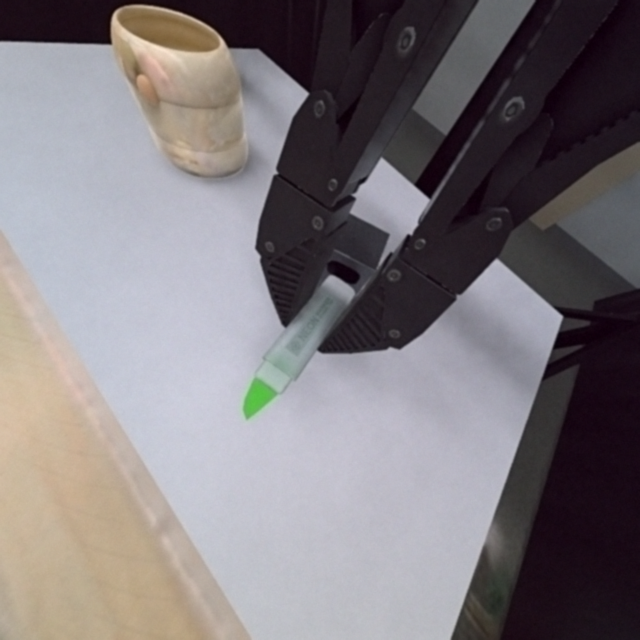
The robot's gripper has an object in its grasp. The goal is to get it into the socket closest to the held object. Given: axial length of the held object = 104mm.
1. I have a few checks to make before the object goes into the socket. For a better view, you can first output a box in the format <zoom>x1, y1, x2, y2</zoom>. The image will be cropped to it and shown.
<zoom>230, 220, 410, 400</zoom>
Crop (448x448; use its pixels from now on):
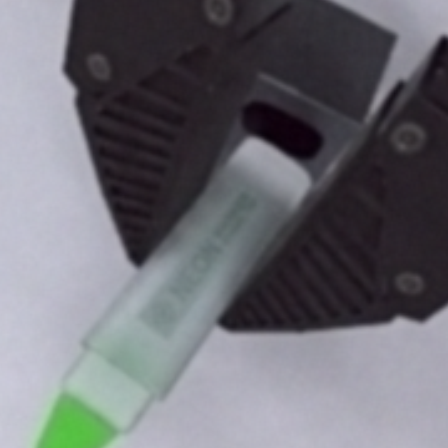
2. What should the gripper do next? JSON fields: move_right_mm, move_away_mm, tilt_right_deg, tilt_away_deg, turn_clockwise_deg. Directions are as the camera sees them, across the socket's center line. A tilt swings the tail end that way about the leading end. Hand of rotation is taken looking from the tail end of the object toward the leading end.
{"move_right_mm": -3.1, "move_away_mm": -5.9, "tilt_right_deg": 9, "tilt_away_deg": 0, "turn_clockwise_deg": 0}
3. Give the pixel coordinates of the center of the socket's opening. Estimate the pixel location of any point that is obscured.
[281, 131]
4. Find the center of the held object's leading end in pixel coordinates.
[277, 164]
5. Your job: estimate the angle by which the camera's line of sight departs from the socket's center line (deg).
49.1
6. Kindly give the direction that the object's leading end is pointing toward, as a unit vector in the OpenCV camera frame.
[0.54, -0.73, 0.41]
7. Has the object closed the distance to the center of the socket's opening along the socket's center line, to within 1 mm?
no
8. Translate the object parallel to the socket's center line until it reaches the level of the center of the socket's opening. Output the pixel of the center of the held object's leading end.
[285, 147]
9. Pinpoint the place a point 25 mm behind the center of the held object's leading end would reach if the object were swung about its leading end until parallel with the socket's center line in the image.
[246, 230]
